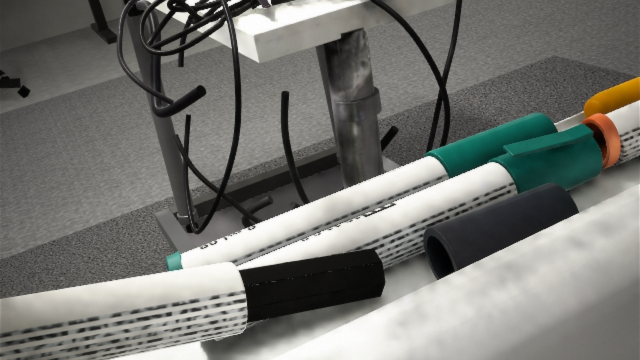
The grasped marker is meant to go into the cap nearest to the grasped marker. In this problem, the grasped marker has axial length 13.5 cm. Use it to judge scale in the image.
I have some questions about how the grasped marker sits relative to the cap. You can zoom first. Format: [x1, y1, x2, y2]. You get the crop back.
[200, 40, 520, 360]
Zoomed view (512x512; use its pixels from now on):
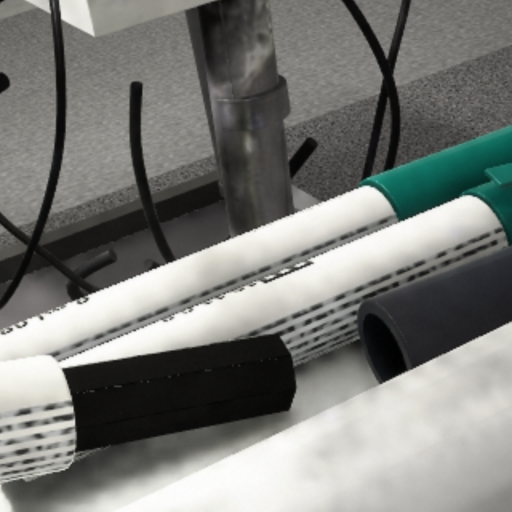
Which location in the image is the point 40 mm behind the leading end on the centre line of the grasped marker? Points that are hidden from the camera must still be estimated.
[47, 413]
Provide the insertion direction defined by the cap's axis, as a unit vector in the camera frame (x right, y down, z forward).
[0.91, -0.33, 0.25]
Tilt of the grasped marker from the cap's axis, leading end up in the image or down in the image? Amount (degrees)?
Down, 10°
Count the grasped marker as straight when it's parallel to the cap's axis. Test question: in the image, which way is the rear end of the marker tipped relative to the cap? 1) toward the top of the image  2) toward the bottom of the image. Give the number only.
1
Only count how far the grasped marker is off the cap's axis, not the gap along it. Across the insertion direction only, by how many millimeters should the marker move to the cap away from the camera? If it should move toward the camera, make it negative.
+2.9 mm
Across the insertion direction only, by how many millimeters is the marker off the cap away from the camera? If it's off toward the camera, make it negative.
-2.9 mm
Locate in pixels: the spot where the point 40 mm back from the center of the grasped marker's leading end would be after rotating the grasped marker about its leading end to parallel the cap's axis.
[51, 462]
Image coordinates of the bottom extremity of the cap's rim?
[404, 395]
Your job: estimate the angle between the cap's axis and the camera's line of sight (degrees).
69°
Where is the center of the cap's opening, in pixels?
[387, 353]
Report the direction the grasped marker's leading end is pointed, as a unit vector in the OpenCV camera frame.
[0.91, -0.11, 0.40]
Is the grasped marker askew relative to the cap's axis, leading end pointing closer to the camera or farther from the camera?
Farther
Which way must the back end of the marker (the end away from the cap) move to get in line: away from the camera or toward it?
Away from the camera
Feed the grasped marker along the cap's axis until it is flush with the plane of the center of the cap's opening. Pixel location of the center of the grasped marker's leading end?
[382, 328]
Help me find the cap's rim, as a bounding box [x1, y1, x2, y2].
[364, 312, 410, 395]
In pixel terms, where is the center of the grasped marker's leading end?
[276, 372]
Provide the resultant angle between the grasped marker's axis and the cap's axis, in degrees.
16°
